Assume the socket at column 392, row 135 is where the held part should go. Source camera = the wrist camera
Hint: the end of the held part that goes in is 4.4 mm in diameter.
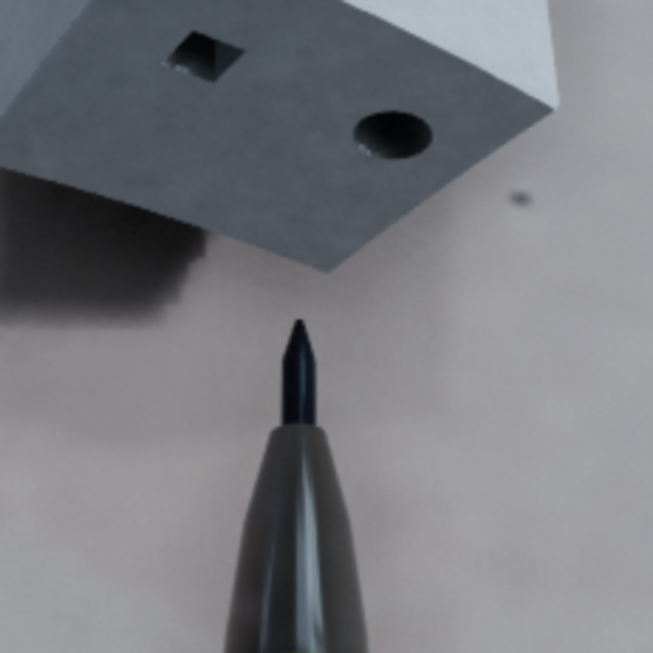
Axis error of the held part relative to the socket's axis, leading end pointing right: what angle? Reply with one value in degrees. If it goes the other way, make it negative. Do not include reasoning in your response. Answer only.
0.6

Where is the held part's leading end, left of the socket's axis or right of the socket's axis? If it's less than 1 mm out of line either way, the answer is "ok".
left

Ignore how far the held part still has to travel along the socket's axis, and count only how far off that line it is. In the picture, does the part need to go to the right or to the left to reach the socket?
It needs to go to the right.

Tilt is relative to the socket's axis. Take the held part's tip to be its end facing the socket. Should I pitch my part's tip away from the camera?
Yes.

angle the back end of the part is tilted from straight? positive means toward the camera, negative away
-5.4°

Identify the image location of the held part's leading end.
[299, 321]

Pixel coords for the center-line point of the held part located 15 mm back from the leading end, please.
[295, 543]

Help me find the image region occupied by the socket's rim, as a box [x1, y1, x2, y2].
[352, 111, 432, 159]

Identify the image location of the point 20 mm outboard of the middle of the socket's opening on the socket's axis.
[398, 363]

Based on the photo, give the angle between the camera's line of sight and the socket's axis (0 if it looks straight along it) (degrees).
46.0°

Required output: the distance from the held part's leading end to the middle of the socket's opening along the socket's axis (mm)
18 mm

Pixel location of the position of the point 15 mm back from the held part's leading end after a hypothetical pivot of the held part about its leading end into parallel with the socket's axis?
[297, 532]

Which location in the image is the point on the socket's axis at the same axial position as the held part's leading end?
[398, 342]

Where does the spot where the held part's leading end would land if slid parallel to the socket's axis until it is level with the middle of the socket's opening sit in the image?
[301, 113]

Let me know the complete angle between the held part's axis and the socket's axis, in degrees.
5.4°
